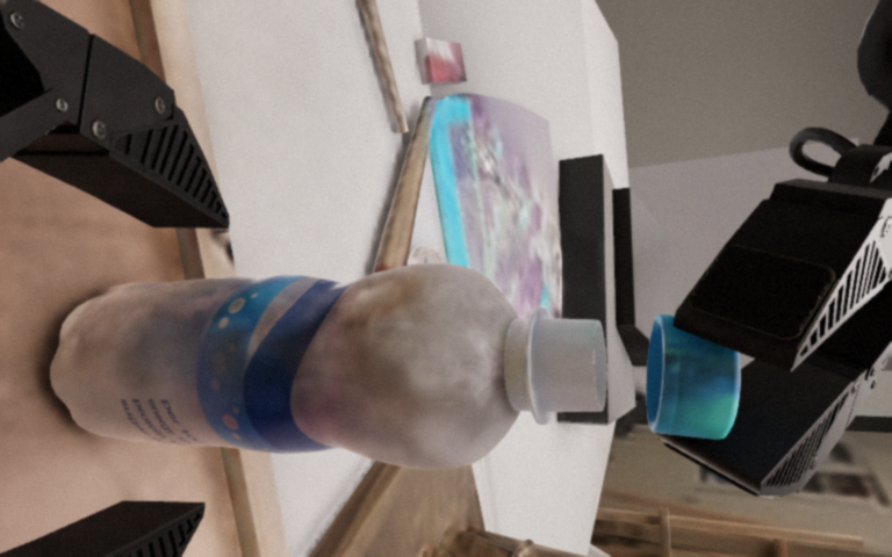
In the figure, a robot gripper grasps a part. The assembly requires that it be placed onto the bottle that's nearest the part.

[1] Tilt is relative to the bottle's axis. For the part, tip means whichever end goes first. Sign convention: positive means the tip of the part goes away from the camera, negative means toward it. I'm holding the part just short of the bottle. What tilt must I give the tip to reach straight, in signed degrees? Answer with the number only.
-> 11
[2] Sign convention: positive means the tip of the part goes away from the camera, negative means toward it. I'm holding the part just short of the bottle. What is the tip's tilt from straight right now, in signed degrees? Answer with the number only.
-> -11
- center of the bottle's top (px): (600, 365)
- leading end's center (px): (654, 372)
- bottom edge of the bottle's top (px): (601, 412)
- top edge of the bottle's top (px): (598, 319)
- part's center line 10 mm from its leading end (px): (695, 376)
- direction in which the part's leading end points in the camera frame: [-0.97, -0.07, 0.24]
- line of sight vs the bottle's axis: 82°
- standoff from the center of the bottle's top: 1.38 cm
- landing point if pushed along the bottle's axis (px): (600, 371)
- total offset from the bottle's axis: 0.19 cm
